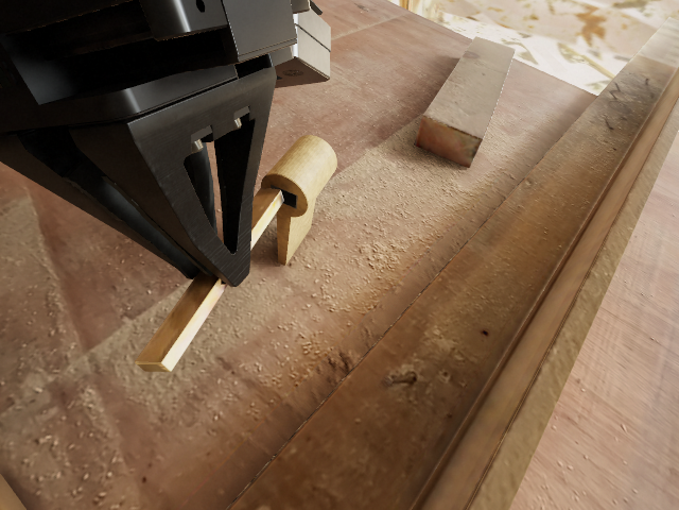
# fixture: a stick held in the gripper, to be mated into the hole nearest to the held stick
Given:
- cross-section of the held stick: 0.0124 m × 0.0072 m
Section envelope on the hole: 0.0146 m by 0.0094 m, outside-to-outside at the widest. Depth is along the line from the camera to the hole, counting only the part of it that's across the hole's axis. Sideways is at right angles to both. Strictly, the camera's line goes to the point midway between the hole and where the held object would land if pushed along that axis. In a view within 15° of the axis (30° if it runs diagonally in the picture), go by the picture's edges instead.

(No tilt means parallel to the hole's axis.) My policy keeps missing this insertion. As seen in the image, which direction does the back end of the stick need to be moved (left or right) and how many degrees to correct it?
Left, 3 degrees

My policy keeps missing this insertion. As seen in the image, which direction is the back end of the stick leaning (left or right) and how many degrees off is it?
Right, 3 degrees

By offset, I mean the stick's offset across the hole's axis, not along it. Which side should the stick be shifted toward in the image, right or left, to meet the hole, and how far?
Right, 5.4 mm

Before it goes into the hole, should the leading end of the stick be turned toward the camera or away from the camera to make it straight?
toward

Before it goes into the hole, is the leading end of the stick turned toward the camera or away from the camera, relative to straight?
away

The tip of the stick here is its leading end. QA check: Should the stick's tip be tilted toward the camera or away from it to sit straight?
The tip should be tilted 3° toward the camera.

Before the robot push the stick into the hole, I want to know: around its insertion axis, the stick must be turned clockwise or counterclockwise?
Clockwise

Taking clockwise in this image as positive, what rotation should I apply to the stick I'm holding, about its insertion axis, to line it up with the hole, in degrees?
+19°
